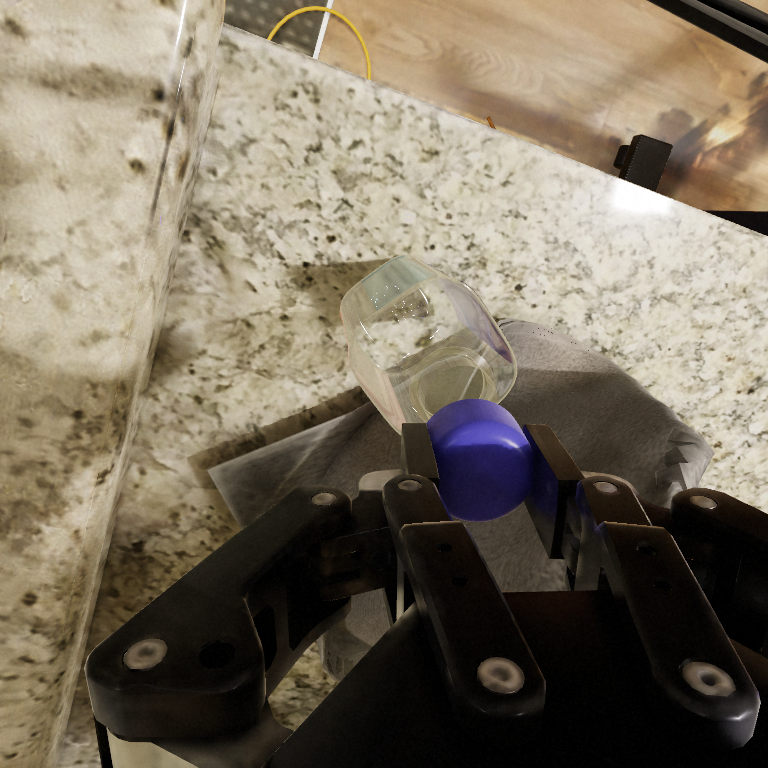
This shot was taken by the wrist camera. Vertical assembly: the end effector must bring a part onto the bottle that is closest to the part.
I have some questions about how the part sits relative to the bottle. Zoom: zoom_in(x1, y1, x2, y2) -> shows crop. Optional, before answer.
zoom_in(360, 320, 570, 530)
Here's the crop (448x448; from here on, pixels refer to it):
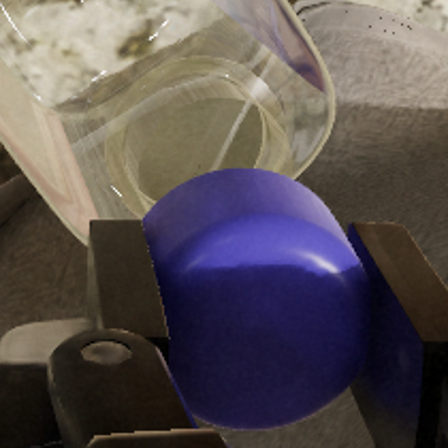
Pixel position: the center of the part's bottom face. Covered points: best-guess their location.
(235, 271)
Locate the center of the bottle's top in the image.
(216, 174)
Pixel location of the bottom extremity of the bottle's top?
(213, 248)
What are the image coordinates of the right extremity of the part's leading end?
(345, 269)
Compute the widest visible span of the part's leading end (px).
223
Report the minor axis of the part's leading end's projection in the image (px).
199
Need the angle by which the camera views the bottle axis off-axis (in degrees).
23
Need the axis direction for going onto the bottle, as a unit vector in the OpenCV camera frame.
[-0.10, -0.30, 0.95]
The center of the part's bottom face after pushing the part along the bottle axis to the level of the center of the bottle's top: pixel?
(194, 204)
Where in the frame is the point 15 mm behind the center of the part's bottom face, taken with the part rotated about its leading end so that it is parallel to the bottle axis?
(262, 317)
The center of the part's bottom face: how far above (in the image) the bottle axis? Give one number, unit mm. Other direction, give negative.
-5.1
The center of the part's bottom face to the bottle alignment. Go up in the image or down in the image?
up
